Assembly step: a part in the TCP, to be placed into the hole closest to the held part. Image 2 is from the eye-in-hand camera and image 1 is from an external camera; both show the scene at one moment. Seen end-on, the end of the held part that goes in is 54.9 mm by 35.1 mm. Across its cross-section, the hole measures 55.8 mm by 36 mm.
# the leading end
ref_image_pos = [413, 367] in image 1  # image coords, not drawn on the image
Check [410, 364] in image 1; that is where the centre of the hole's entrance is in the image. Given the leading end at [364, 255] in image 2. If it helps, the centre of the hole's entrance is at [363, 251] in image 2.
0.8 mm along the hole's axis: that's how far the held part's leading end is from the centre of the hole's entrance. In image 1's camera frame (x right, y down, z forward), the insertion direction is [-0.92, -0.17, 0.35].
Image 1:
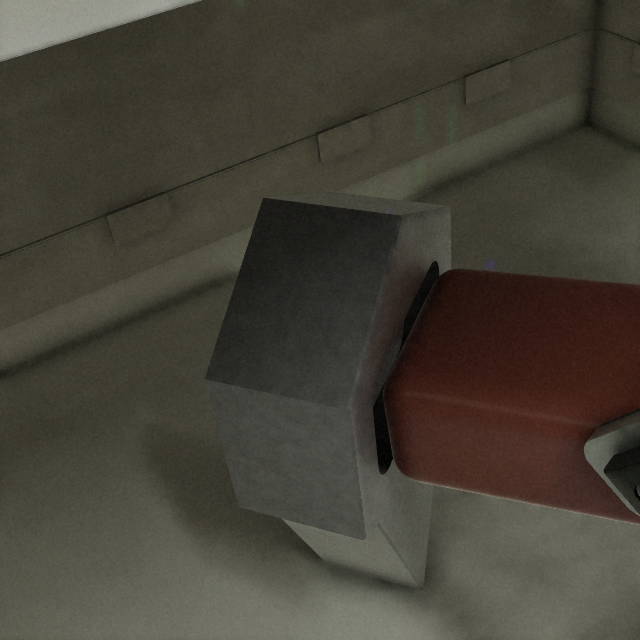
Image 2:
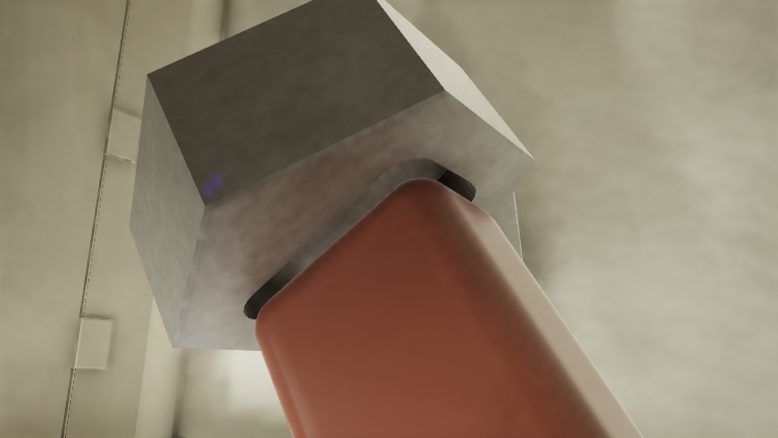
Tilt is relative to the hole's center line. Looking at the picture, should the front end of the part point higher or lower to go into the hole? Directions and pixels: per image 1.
higher
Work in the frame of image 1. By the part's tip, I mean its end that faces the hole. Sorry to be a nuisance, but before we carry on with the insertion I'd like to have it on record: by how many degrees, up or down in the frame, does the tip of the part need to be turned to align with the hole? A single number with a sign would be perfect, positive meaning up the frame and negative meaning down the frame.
+3°
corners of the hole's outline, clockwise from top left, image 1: [438, 248], [441, 346], [380, 487], [370, 388]
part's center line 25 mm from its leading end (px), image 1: [507, 380]
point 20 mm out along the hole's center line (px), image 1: [485, 378]
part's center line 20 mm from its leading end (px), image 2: [402, 327]
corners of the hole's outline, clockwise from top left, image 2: [228, 317], [411, 148], [486, 191], [328, 326]
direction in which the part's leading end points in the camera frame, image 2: [-0.42, -0.73, 0.53]
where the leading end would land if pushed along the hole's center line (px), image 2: [363, 252]
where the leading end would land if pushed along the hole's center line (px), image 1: [410, 366]
